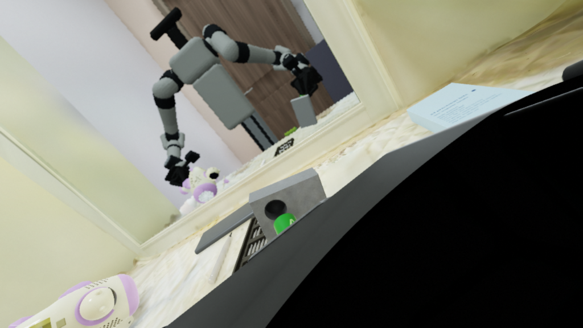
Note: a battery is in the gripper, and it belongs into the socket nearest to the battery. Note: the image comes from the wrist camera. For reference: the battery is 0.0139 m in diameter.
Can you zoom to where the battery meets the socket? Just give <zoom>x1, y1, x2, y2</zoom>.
<zoom>230, 150, 330, 250</zoom>
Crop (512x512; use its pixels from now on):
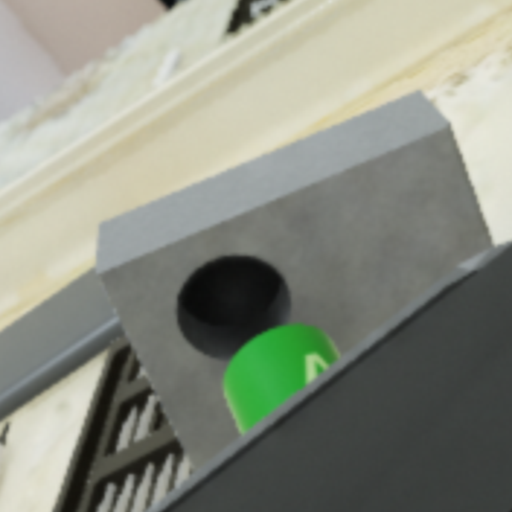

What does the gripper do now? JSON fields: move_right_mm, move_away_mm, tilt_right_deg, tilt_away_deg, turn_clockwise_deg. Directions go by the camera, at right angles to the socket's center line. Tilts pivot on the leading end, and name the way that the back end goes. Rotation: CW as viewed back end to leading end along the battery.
{"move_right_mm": -3.7, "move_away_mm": 7.4, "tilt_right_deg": -10, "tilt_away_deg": -18, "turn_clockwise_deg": 0}

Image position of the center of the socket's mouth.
(234, 308)

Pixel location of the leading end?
(275, 361)

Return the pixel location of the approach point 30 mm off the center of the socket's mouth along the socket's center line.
(256, 423)

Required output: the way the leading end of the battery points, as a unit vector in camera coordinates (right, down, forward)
[-0.37, -0.48, 0.79]

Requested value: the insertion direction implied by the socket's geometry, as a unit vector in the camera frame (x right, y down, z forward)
[-0.16, -0.26, 0.95]

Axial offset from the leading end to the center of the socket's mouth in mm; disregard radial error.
29.8 mm

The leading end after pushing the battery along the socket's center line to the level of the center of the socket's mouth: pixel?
(249, 257)
